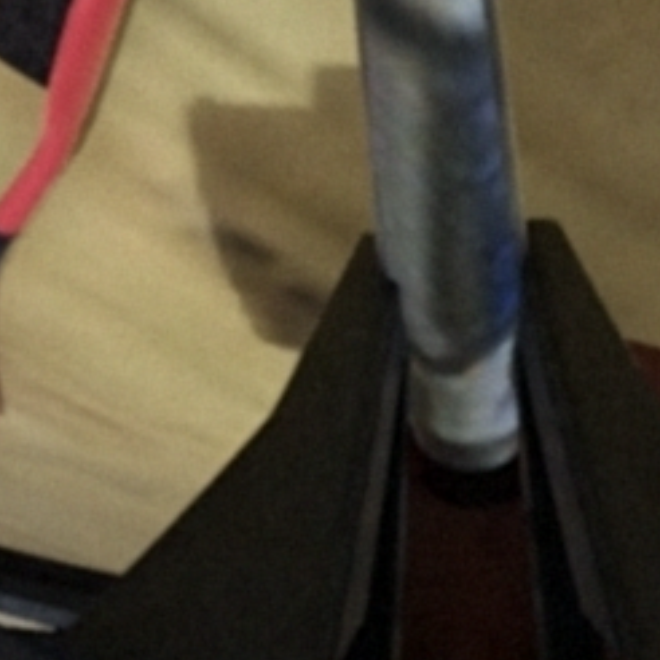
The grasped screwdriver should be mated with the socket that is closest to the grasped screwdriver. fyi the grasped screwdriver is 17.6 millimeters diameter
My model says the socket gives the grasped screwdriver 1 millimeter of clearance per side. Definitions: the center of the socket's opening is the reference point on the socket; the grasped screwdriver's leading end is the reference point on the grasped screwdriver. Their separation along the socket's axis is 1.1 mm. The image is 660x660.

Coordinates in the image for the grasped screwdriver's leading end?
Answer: (471, 422)

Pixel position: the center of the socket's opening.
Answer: (478, 450)

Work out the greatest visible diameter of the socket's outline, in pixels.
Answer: 135 px

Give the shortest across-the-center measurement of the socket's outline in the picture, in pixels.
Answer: 112 px

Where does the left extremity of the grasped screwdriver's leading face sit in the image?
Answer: (413, 427)

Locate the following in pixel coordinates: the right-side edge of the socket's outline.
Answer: (545, 441)

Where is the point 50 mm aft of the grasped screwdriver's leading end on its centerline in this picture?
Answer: (450, 231)

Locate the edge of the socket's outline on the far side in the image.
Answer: (471, 395)

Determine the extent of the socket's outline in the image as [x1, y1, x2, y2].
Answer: [411, 395, 545, 508]

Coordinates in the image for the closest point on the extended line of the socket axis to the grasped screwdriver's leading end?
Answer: (477, 447)

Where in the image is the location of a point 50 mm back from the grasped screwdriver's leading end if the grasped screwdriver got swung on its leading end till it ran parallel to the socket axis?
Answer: (449, 231)

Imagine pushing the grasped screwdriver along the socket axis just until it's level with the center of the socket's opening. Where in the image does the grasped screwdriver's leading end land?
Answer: (472, 425)

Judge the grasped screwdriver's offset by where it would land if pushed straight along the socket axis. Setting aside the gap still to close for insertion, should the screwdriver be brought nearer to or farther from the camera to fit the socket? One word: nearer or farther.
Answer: nearer

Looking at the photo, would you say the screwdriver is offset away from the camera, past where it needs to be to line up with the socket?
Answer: Yes

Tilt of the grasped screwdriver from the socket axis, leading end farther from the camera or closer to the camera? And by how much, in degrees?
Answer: Farther, 0.1°

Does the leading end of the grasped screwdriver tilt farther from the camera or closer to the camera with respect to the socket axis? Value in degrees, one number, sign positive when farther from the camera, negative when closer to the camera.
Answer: 0.1

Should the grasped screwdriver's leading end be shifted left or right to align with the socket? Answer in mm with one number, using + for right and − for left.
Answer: 0.5
